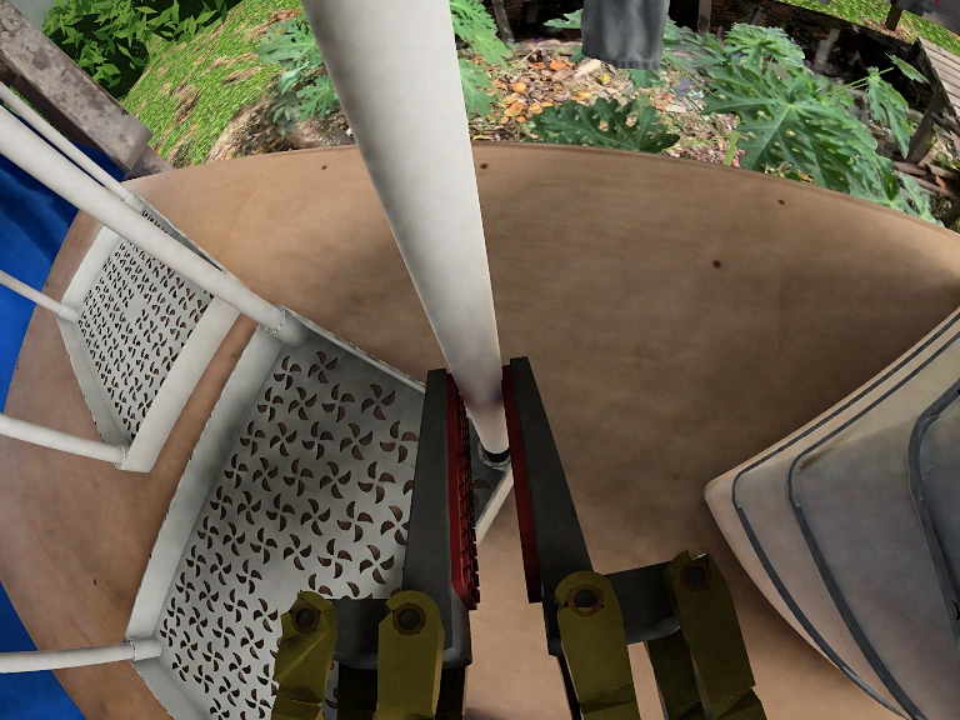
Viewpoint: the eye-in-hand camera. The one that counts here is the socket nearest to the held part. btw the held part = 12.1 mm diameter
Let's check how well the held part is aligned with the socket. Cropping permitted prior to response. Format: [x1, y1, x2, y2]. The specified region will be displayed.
[400, 360, 530, 490]
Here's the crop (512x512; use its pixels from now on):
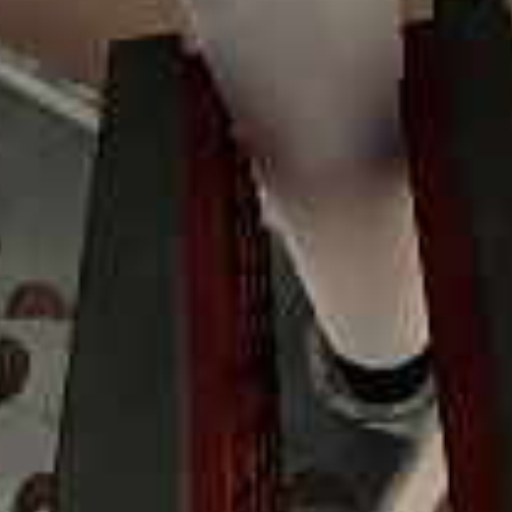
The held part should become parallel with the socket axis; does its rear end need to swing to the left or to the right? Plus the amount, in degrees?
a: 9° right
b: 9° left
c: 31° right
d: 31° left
b
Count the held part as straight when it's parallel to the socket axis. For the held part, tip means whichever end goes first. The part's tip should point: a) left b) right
b
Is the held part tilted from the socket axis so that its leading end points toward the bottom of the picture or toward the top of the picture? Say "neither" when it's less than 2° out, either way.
down
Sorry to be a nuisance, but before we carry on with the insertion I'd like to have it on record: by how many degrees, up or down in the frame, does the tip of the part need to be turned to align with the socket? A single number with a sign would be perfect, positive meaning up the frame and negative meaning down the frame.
+4°
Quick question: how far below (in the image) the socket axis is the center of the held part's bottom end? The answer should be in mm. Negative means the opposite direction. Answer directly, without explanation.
-3.4
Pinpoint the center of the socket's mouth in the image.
(377, 348)
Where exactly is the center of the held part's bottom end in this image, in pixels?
(379, 312)
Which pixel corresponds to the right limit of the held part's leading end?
(437, 312)
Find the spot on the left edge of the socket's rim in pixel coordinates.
(320, 349)
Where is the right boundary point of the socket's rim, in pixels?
(435, 345)
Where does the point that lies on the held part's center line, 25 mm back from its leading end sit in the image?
(363, 255)
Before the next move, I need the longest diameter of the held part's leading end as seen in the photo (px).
115
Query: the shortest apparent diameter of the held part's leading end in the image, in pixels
111
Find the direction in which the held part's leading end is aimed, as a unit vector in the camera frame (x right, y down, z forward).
[0.09, 0.38, 0.92]
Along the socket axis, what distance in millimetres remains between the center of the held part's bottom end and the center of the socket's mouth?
Unclear from nearly end-on: probably 0 to 10 mm. A look from the side would settle it.
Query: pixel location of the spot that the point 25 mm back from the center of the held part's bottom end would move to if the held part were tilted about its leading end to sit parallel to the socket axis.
(321, 275)
